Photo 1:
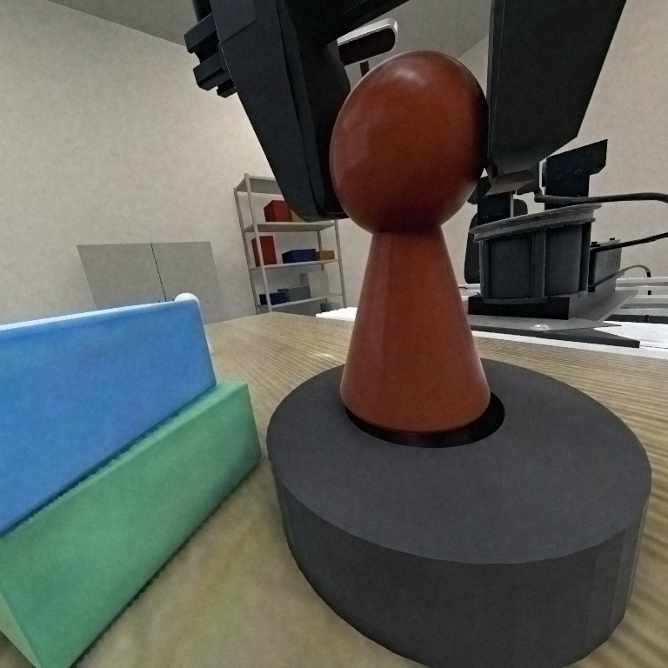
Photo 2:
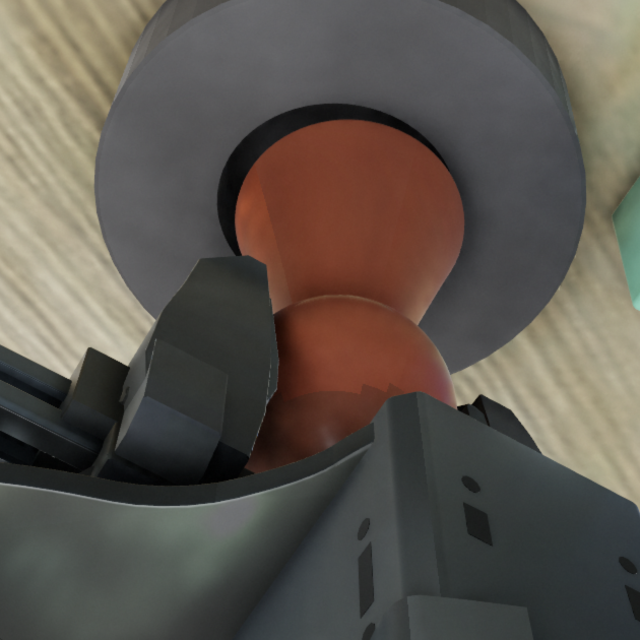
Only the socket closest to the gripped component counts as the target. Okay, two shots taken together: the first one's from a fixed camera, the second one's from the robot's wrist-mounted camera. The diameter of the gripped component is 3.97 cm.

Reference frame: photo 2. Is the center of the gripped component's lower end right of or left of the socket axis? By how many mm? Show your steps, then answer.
Leading end at (349, 220), socket at (336, 208)
Gap along the axis ≈ 4.2 mm
Pushed straight in, it lands at (349, 207)
Its miss has a component of 13.5 px right
Scale that way ≈ 5.64 px/mm
Offset = 13.5 / 5.64 = 2.4 mm
Answer: Right, 2.4 mm

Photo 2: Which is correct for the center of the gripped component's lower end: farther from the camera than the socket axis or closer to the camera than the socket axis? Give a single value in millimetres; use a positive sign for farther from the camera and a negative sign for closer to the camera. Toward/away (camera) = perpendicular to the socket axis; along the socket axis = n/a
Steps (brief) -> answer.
Photo 2: leading end at (349, 220), socket at (336, 208)
Photo 1: leading end at (409, 388), socket at (417, 399)
Let g be the gap along the axis, d the offset away from photo 2's camera, and s the offset to the right in photo 2
s ≈ 2.4 mm
In photo 2 it looks 1.9 mm out along the axis: 0.55 g + 0.83 d - 0.01 s = 1.9
In photo 1 it looks 3.2 mm out along the axis: 0.88 g + 0.45 d - 0.13 s = 3.2
Solving: g = 4.2 mm, d = -0.5 mm
Answer: -0.5

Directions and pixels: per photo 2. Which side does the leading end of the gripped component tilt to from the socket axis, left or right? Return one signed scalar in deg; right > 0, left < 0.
0

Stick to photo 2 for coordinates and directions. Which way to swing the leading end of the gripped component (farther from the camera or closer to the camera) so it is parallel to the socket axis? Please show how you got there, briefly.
If it were straight, the gripped component would be seen about 34° from end-on
It's seen about 28° from end-on
Its back end leans 34 - 28 = 6° closer to the camera, so its leading end points farther from the camera
Answer: Closer

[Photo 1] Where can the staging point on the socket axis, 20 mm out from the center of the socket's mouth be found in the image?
(414, 333)

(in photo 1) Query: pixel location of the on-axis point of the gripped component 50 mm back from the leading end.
(404, 194)

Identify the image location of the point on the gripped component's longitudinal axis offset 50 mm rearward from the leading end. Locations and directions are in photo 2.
(340, 385)

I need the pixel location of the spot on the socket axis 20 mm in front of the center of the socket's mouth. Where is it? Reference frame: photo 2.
(331, 275)

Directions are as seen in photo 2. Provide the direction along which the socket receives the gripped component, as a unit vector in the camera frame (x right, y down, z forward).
[0.08, -0.51, 0.85]

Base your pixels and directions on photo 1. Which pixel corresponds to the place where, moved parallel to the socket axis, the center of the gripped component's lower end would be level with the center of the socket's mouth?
(410, 401)

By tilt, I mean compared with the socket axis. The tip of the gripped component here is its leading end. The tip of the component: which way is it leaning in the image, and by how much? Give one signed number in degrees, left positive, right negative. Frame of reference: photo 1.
2°

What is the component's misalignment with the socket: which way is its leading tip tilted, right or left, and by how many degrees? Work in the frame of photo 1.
Left, 2 degrees
